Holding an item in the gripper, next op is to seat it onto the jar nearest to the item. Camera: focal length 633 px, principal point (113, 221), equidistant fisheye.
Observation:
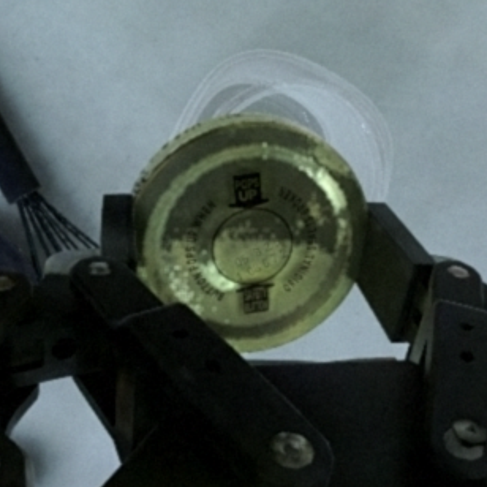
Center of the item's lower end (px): (243, 231)
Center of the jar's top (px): (296, 179)
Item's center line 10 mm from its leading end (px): (251, 246)
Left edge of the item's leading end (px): (122, 235)
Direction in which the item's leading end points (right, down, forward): [-0.01, -0.37, 0.93]
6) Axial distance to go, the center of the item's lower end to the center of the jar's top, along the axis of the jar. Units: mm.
Unclear from nearly end-on: roughly 8 to 28 mm. A side view would help.
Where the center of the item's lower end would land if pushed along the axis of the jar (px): (239, 221)
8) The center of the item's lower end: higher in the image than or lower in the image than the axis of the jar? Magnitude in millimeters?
12.9 mm lower
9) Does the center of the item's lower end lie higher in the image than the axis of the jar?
No
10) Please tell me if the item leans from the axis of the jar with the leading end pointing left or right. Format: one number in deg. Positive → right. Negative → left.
-8
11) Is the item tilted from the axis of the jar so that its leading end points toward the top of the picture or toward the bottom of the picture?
Up
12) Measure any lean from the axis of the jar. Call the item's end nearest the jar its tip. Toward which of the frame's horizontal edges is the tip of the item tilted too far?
Toward the top edge
